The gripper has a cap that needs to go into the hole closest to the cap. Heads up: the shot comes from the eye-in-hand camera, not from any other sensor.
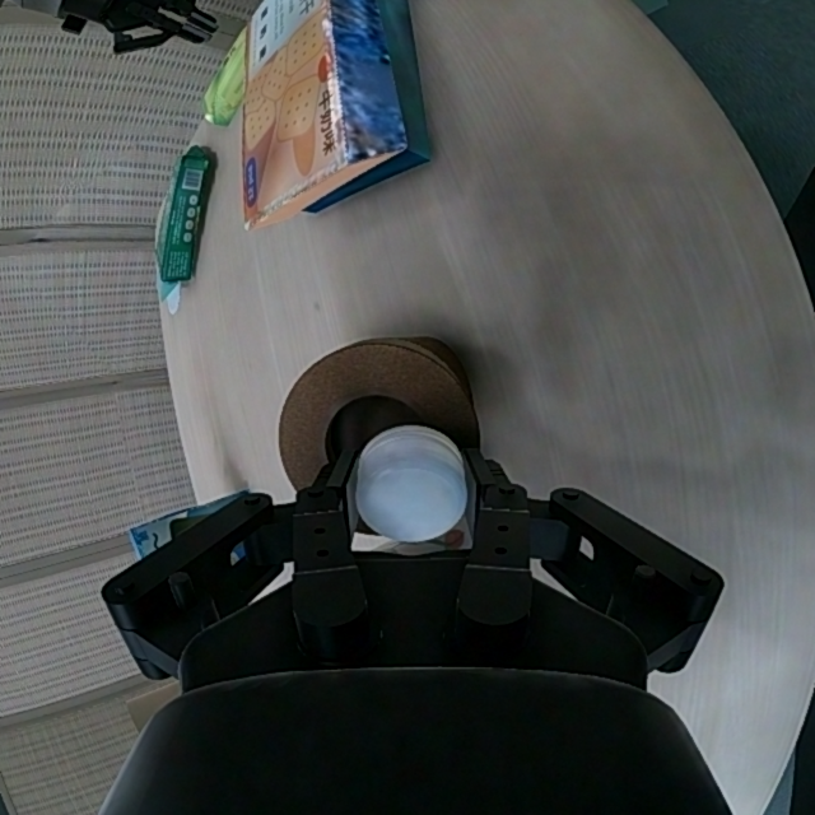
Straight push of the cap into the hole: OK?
Not yet. Swing the cap's tail end 3 deg to the left and 13 deg nearer to the camera, pivoting on its leading end. Shift the cap 1.47 cm to the left and 0.45 cm nearer to the camera. Then slide it straight in.
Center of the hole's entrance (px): (377, 447)
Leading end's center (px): (410, 471)
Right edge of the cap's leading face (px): (462, 476)
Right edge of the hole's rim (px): (429, 455)
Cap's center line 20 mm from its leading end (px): (411, 504)
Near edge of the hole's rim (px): (384, 395)
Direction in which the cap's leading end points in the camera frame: [-0.01, -0.44, 0.90]
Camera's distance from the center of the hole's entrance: 16.3 cm
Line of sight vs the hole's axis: 20 deg
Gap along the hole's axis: 0.89 cm
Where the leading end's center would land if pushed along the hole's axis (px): (411, 462)
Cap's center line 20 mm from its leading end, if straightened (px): (410, 493)
